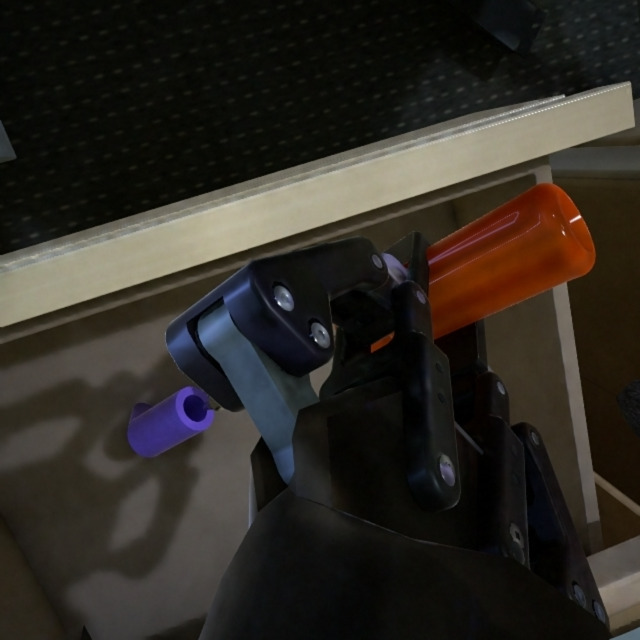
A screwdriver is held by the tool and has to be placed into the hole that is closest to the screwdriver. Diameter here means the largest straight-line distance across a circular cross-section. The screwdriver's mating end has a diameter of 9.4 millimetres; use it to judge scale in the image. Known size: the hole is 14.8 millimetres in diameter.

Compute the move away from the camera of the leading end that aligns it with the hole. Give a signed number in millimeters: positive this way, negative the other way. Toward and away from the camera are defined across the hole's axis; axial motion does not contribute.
5
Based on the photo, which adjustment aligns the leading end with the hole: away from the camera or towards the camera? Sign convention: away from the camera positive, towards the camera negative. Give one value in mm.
5
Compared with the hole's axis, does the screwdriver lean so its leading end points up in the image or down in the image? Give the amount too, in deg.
Up, 2°
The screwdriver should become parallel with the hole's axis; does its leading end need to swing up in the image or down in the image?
Down
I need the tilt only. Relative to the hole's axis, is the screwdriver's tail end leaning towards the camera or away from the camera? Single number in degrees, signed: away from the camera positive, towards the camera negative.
-5
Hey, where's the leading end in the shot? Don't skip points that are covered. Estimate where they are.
(203, 408)
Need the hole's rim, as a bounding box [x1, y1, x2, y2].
[183, 394, 206, 421]
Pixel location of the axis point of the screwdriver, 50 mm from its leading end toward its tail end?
(267, 376)
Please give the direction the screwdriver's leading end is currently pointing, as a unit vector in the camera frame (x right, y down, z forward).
[-0.70, 0.38, 0.61]
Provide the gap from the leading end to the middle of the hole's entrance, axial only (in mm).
10 mm
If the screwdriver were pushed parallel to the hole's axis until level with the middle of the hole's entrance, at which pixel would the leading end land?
(191, 415)
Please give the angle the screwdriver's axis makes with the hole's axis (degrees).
5°
